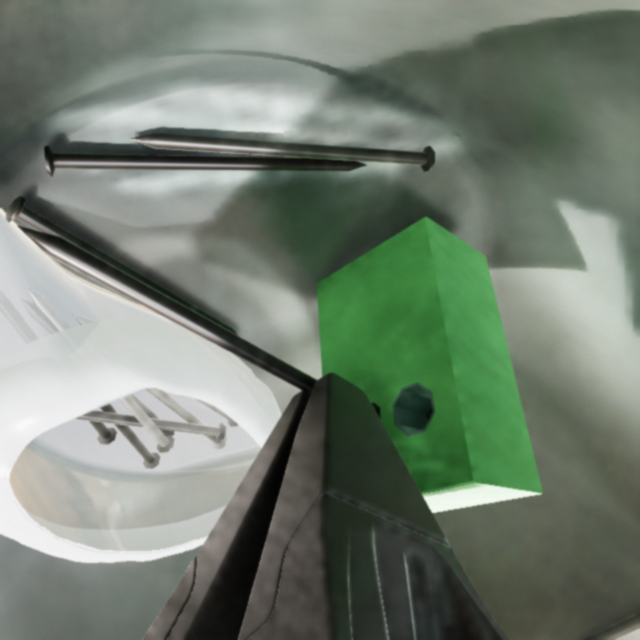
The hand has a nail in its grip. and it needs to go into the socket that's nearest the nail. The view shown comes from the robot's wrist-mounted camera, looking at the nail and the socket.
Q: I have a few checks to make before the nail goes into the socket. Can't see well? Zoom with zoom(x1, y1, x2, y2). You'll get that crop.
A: zoom(270, 310, 470, 510)
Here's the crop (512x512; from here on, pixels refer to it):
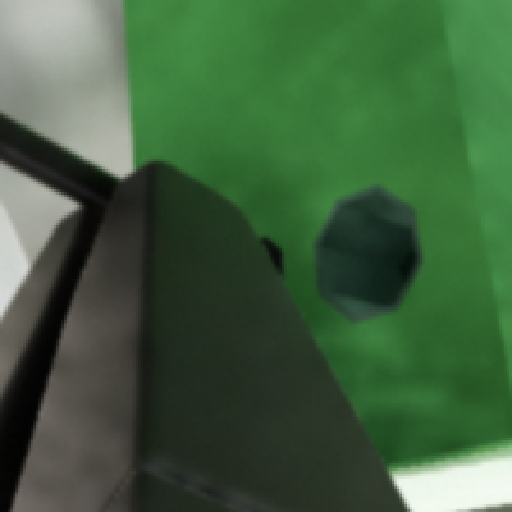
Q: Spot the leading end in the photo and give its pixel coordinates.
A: (260, 278)
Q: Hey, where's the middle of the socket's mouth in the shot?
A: (366, 253)
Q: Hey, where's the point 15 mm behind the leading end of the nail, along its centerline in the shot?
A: (132, 208)
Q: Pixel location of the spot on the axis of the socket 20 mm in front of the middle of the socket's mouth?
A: (213, 210)
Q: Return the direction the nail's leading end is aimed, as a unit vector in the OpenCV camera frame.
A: [0.72, 0.46, 0.52]
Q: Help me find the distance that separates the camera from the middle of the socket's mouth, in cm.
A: 12.6 cm
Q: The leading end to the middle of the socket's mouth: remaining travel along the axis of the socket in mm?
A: 13.3 mm
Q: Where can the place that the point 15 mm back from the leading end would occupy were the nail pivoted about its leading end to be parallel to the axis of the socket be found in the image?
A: (129, 246)
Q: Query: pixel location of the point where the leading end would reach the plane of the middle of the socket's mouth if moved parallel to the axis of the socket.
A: (358, 302)
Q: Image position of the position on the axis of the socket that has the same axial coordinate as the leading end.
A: (268, 225)
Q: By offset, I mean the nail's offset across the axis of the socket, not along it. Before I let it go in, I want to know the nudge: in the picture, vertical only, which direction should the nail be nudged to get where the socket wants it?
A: Up
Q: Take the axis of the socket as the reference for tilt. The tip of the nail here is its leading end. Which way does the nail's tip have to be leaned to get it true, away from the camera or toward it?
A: Away
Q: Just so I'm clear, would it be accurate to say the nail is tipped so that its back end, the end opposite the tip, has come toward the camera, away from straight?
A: No
